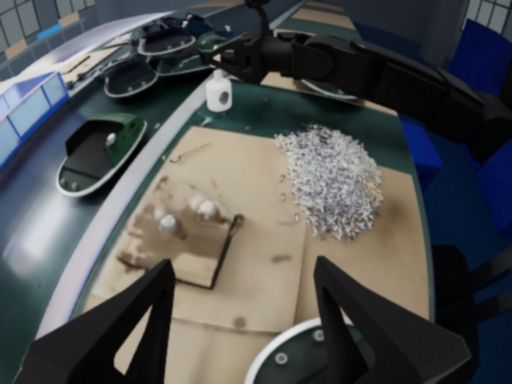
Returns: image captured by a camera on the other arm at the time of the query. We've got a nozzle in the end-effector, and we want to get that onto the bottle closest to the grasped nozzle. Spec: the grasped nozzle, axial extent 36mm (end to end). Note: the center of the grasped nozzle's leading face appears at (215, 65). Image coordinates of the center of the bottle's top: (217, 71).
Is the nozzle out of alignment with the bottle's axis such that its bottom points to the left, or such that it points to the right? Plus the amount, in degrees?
left, 2°

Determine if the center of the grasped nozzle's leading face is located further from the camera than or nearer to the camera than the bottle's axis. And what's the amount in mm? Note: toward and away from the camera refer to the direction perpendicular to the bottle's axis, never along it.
Can't tell exactly from this view: somewhere between 13.0 mm nearer and 7.0 mm further. I'd look again from closer, or from another side.

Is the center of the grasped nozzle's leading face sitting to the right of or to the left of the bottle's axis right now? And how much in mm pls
left, 2.8 mm

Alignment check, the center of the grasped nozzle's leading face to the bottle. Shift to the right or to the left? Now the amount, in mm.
right, 2.8 mm

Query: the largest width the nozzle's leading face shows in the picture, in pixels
10 px

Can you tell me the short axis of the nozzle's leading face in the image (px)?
4 px

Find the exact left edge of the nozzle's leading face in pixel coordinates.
(210, 65)

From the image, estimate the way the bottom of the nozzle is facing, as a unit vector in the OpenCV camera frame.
[-0.06, 0.59, 0.80]

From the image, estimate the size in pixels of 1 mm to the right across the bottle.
0.6

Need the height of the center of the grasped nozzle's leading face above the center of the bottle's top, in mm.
11.7 mm

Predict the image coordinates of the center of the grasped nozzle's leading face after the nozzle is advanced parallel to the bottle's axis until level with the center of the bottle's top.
(215, 71)
